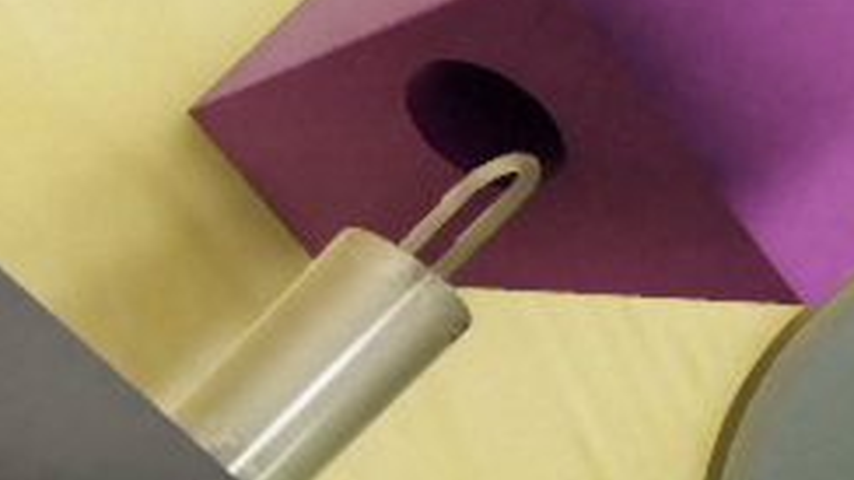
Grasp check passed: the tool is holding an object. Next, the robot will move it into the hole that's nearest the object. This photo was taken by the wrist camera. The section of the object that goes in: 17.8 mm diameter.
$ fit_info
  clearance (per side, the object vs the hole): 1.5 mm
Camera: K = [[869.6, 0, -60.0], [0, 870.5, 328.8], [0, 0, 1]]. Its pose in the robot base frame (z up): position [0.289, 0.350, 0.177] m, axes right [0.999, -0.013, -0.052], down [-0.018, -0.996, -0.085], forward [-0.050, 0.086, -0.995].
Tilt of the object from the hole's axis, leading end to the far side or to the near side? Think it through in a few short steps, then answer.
If it were straight, the object would be seen about 58° from end-on
It's seen about 69° from end-on
Its back end leans 69 - 58 = 11° to the far side, so its leading end points to the near side
So: near side

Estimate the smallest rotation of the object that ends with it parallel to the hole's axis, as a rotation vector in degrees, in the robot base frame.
[-7, 7, -4]

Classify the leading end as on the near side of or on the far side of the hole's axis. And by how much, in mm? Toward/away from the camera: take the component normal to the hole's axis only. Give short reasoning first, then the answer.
Leading end at (525, 155), hole at (480, 127)
Gap along the axis ≈ 1.6 mm
Pushed straight in, it lands at (534, 145)
Its miss has a component of 17.9 px to the near side
Scale that way ≈ 5.2 px/mm
Offset = 17.9 / 5.2 = 3.4 mm
So: 3.4 mm to the near side

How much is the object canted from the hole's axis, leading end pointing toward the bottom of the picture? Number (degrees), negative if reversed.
-2

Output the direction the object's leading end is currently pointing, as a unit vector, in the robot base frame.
[0.67, 0.72, 0.17]

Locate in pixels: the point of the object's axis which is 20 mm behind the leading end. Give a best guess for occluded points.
(399, 284)

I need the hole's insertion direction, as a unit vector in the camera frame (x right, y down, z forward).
[0.72, -0.69, 0.02]
